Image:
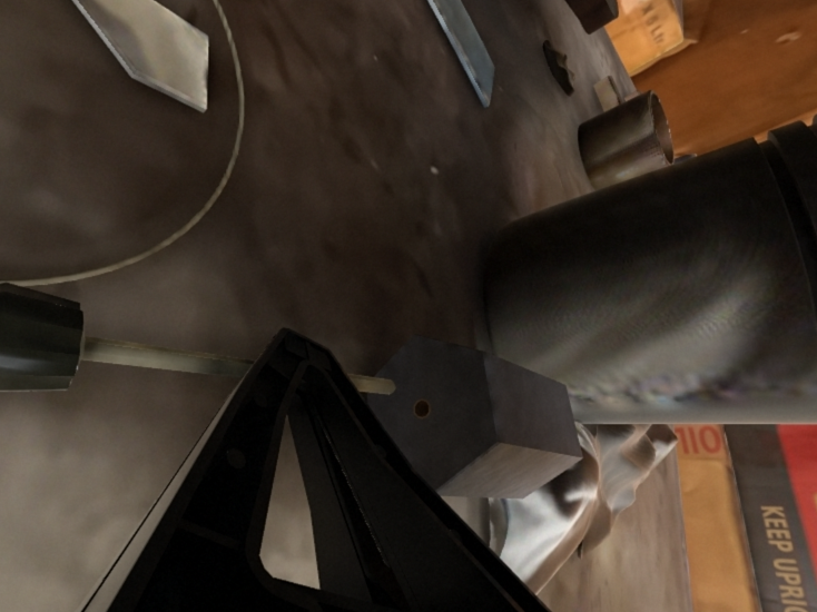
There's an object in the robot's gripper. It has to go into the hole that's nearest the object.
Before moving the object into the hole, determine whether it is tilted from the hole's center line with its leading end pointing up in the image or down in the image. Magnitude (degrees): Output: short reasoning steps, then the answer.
Leading end at (396, 387)
50 mm back along its center line: (235, 367)
If it were straight, that would be at (237, 346)
The difference has a component of 20.3 px down in the image
At about 4.98 px/mm, that's 20.3 / 4.98 = 4.1 mm
Its back end leans asin(4.1 / 50) = 5° that way, so its leading end points up in the image
So: up, 5°
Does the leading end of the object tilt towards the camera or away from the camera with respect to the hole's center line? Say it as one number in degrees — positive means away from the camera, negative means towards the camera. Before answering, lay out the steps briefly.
If it were straight, the object would be seen about 40° from end-on
It's seen about 39° from end-on
Its back end leans 40 - 39 = 1° towards the camera, so its leading end points away from the camera
So: 1
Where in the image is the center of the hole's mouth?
(421, 408)
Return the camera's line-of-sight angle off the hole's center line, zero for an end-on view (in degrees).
36°
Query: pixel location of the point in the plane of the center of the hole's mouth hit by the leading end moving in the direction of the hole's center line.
(424, 395)
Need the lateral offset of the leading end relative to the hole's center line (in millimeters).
3.9 mm
